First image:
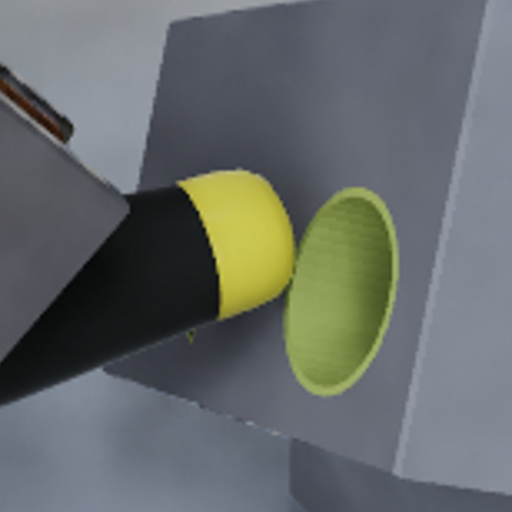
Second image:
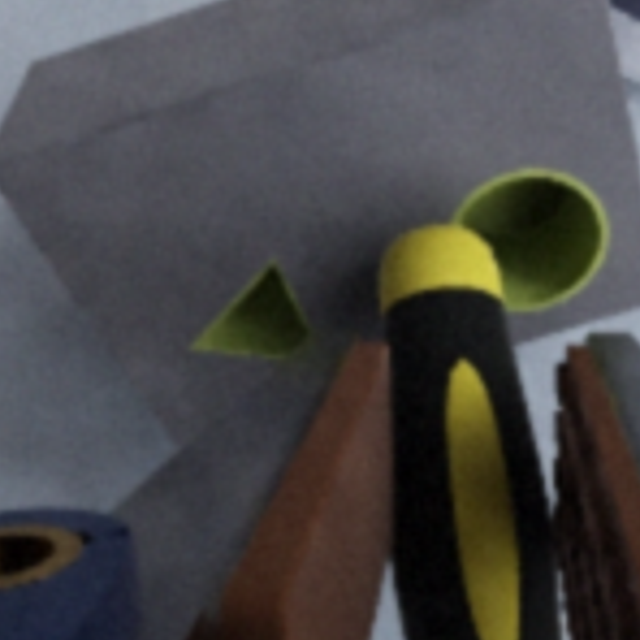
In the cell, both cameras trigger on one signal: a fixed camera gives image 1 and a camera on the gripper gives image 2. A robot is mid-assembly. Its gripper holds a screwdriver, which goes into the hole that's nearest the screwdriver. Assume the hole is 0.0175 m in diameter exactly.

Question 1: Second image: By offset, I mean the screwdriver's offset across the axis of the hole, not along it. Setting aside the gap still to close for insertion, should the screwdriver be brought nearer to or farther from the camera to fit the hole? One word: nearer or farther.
farther

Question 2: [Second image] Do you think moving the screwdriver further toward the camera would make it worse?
Yes

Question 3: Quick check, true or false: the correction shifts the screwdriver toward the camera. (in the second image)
False

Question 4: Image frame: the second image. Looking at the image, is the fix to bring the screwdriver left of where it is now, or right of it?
The fix is to bring it right.

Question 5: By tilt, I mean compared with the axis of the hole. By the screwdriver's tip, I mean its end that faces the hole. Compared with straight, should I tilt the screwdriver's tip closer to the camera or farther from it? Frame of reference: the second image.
Farther from the camera.
